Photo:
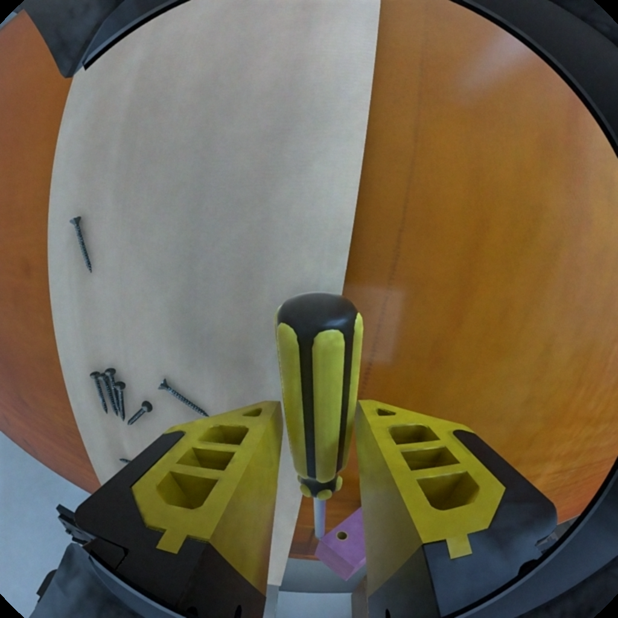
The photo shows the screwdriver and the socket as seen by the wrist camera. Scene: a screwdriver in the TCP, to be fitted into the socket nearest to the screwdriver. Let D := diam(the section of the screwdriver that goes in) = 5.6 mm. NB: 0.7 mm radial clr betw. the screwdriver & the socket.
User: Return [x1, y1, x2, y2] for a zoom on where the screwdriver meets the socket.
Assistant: [260, 470, 370, 580]
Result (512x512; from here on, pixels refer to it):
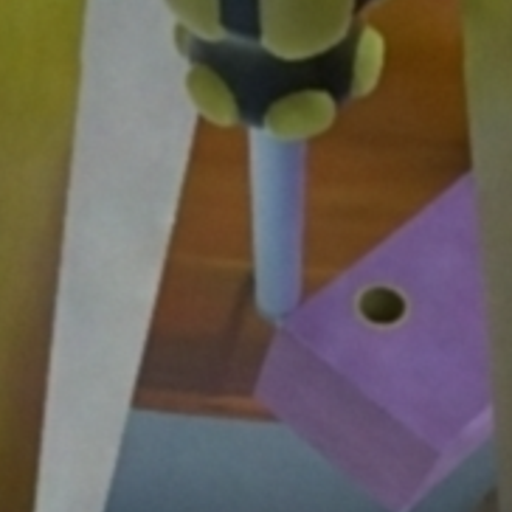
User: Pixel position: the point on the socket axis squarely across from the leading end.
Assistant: [388, 291]
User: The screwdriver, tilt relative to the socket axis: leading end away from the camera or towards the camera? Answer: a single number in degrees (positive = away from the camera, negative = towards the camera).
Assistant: 13
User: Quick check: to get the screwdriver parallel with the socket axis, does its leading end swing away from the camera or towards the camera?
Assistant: Towards
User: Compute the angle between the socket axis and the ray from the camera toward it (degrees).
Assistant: 32°
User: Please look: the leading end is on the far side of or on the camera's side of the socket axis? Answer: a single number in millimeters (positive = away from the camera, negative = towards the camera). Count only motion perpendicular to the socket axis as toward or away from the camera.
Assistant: -11.1
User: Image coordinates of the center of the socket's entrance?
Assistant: [382, 305]
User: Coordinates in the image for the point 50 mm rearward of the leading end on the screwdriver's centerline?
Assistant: [278, 192]
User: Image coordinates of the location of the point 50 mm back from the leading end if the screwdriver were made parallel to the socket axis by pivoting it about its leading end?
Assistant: [342, 124]
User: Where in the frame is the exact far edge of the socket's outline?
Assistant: [388, 287]
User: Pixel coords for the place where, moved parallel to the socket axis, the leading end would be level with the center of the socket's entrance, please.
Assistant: [273, 337]
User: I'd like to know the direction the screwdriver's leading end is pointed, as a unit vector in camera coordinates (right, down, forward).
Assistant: [0.03, 0.89, 0.45]
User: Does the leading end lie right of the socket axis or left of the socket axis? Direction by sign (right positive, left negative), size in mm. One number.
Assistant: -12.9
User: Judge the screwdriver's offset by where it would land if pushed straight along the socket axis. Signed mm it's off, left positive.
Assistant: 12.9 mm
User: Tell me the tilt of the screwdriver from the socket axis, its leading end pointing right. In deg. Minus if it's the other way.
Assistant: 4
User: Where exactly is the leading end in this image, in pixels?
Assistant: [278, 323]
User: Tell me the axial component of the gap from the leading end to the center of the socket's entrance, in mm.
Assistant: 4.5 mm
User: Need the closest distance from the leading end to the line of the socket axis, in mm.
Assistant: 17.0 mm
